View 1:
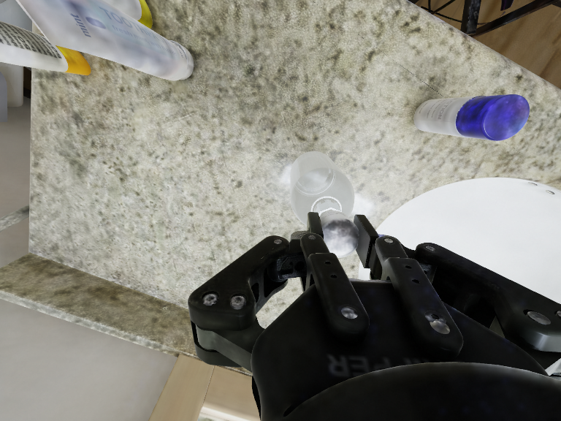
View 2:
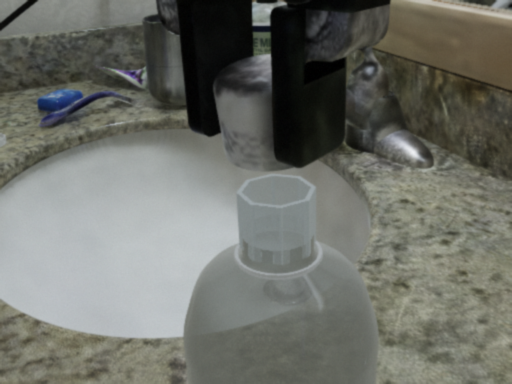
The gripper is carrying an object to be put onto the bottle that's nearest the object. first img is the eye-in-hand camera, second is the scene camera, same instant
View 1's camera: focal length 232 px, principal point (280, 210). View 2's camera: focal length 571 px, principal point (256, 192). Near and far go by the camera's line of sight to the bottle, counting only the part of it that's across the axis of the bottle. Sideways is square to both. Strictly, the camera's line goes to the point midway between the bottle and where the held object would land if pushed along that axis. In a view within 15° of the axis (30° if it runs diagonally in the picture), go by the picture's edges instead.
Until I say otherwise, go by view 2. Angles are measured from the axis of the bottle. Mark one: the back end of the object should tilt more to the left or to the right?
right
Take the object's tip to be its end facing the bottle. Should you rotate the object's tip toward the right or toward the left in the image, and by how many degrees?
Toward the left, 4.9°
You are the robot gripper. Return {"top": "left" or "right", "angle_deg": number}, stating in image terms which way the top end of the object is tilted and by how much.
{"top": "left", "angle_deg": 4.9}
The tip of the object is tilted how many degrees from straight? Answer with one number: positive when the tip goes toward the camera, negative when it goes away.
-6.9°
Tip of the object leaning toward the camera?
No
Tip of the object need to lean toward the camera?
Yes
